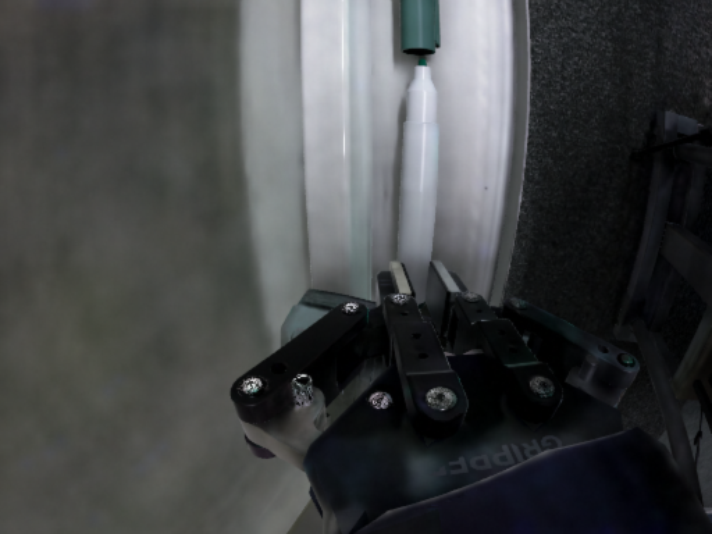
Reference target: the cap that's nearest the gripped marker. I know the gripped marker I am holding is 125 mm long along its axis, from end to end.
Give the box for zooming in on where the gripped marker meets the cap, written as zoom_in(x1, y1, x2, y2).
zoom_in(350, 0, 490, 140)
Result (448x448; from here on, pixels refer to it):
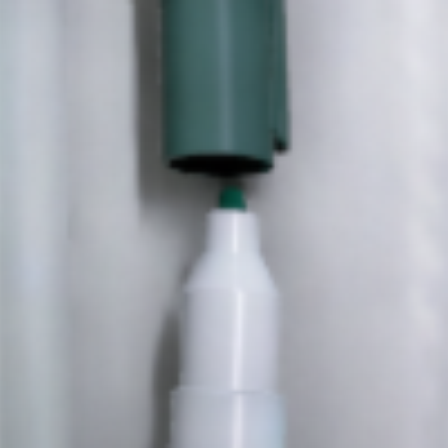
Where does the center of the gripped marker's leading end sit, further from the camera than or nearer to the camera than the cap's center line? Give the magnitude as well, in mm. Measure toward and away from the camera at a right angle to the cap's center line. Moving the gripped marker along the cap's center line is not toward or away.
Unclear from this view: somewhere between 4.0 mm nearer and 9.0 mm further. A closer look or another angle would help.
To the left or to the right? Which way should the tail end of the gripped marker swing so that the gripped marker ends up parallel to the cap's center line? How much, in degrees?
0.8° right
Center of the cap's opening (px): (217, 165)
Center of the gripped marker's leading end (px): (232, 187)
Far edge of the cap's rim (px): (218, 175)
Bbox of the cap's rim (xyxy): [167, 153, 267, 175]
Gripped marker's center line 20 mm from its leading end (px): (230, 323)
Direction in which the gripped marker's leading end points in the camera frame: [0.00, -0.91, -0.41]
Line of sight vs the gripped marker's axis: 77.4°
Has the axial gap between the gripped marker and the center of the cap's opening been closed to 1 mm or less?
No
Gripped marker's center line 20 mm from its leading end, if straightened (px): (232, 323)
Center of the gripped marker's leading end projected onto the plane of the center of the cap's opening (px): (231, 164)
